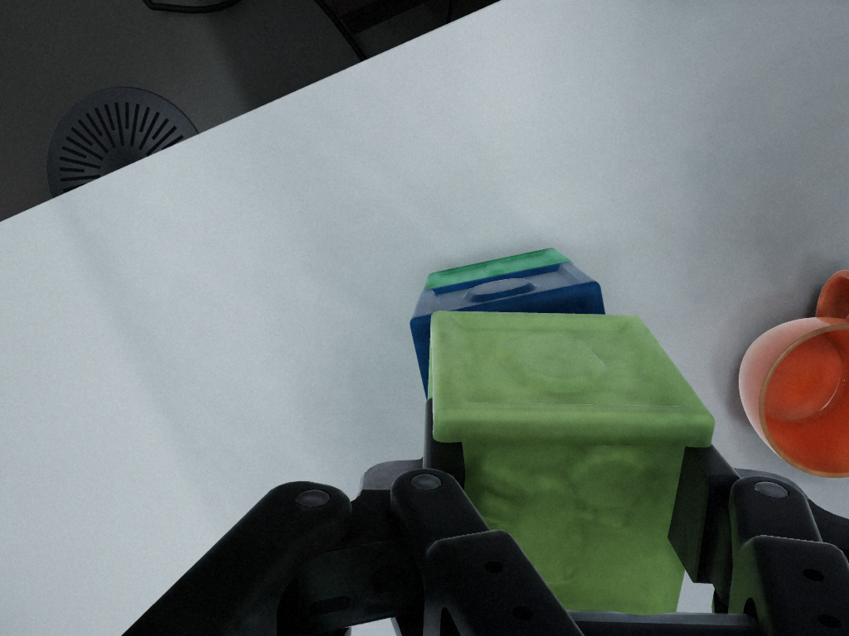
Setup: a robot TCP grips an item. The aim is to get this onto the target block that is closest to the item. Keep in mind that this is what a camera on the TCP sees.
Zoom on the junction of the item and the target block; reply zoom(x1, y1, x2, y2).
zoom(310, 216, 730, 636)
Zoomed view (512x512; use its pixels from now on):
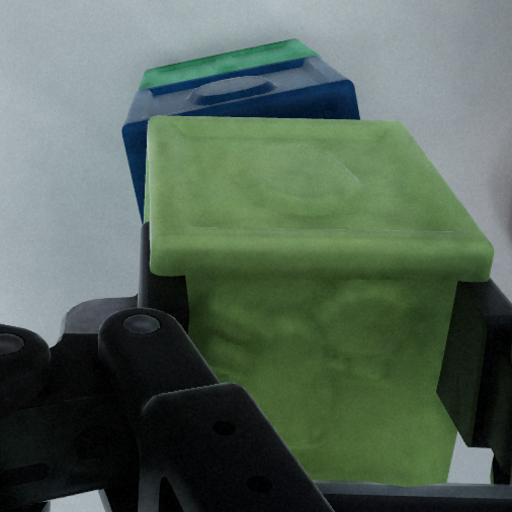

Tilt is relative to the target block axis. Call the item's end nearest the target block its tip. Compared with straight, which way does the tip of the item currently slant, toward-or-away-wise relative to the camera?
Toward the camera

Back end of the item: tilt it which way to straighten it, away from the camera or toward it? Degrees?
Toward the camera, 12.1°

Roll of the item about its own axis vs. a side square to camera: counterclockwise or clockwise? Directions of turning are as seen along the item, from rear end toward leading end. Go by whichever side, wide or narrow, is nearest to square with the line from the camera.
Clockwise

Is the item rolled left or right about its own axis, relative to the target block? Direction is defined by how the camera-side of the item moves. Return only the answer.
Right

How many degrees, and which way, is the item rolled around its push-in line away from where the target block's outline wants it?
13.9° clockwise.

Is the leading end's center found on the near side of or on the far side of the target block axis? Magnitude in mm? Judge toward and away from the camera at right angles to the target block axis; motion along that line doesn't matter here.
Far side, 0.3 mm

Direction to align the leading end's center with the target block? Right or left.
Left

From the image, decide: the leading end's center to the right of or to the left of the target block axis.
Right

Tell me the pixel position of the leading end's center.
[264, 228]

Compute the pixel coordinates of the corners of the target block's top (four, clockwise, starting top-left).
[119, 125], [354, 78], [393, 305], [167, 345]

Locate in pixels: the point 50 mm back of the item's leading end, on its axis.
[304, 370]

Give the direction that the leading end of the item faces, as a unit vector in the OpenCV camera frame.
[-0.01, -0.38, 0.92]

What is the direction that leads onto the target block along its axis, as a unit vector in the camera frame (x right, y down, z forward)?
[0.05, -0.19, 0.98]

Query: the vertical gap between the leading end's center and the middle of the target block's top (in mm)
8.6 mm

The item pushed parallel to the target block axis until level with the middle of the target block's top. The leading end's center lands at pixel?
[261, 216]
